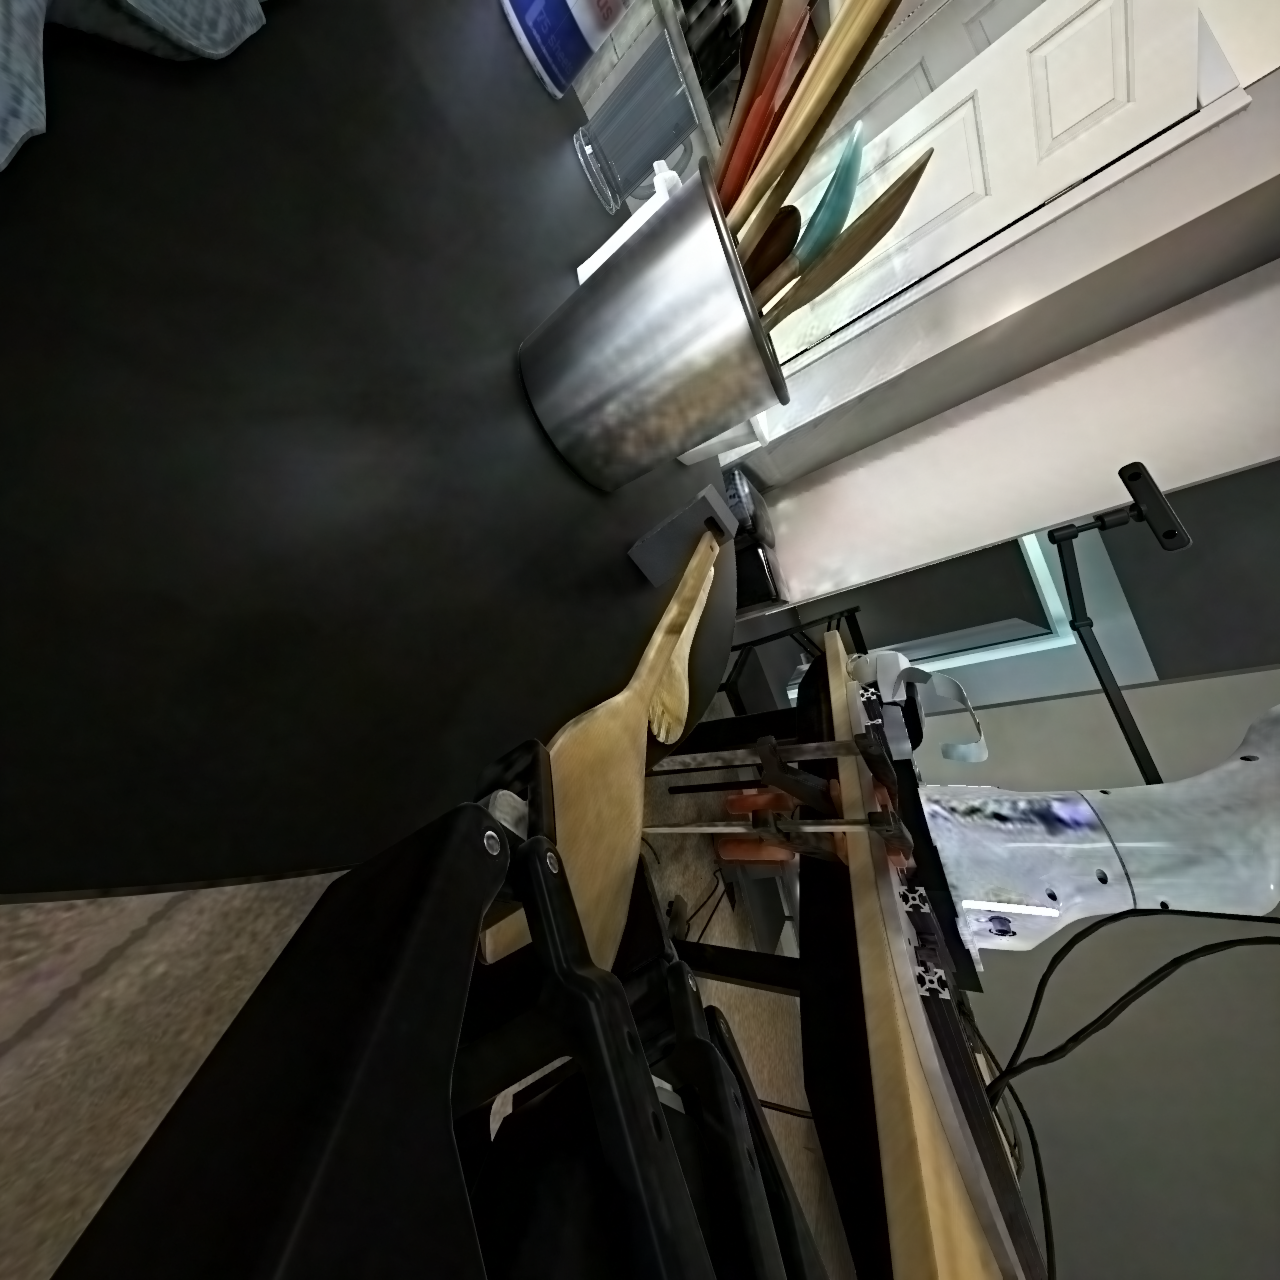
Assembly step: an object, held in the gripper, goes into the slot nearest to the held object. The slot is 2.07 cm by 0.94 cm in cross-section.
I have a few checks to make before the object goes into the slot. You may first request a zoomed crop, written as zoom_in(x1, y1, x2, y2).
zoom_in(660, 480, 760, 580)
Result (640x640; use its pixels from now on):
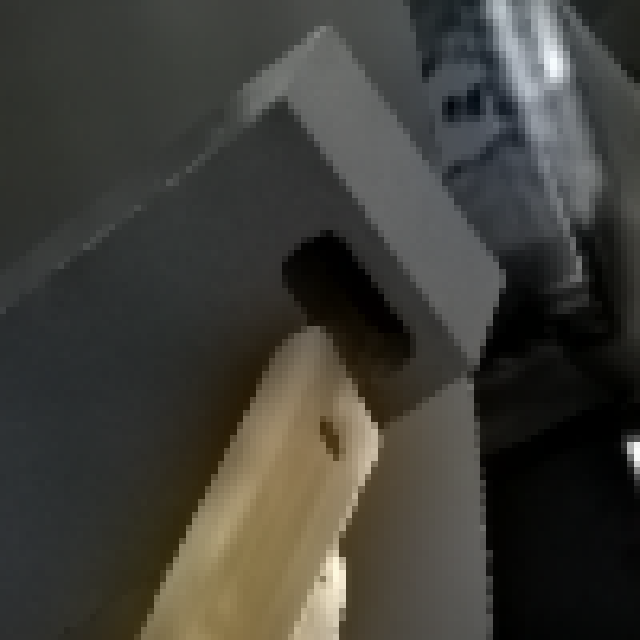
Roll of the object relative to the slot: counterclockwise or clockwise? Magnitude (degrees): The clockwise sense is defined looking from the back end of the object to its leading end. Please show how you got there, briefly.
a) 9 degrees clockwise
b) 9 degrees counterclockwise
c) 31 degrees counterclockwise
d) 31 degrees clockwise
Across its leading end, its midline runs from (299, 328) to (363, 452)
Matched to the slot, that would run from (290, 333) to (373, 447)
So it's rolled about 9° clockwise
=> a
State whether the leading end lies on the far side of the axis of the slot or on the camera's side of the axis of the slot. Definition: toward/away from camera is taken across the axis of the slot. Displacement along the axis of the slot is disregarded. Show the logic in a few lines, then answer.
Leading end at (332, 391), slot at (347, 309)
Gap along the axis ≈ 1.1 mm
Pushed straight in, it lands at (333, 388)
Its miss has a component of 78.3 px away from the camera
Scale that way ≈ 7.55 px/mm
Offset = 78.3 / 7.55 = 10.4 mm
=> Far side
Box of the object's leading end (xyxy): [283, 324, 379, 455]
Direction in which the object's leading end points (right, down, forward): [0.30, -0.56, 0.77]
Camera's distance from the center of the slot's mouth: 34.2 cm
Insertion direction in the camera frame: [0.30, -0.56, 0.77]
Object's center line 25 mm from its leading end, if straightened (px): (300, 465)
